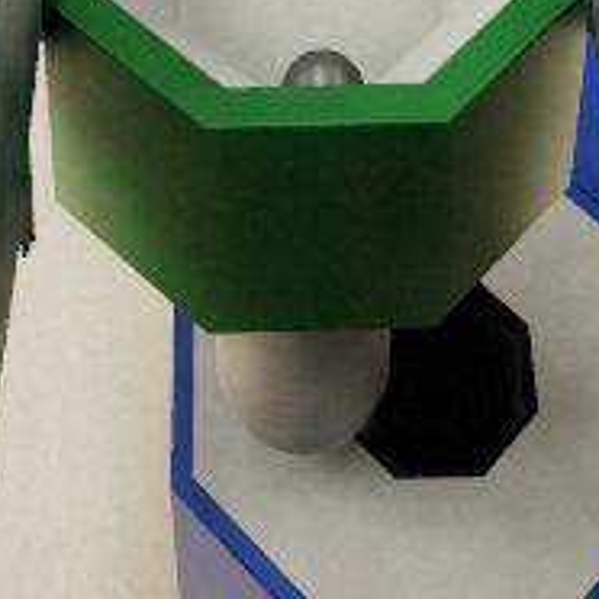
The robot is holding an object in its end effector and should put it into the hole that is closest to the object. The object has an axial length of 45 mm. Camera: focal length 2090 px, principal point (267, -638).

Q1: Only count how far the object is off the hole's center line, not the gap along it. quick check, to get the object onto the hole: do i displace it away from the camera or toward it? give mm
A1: away from the camera, 3.5 mm
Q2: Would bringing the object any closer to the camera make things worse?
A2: Yes
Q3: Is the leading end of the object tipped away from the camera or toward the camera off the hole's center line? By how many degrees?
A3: toward, 10.2 degrees
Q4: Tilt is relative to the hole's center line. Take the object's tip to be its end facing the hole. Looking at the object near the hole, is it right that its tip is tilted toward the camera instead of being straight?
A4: Yes
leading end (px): (302, 389)
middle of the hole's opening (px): (430, 370)
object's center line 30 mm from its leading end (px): (308, 87)
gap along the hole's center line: 3.0 mm
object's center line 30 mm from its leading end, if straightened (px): (307, 166)
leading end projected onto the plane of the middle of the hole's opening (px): (301, 408)
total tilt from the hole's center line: 10.2 degrees
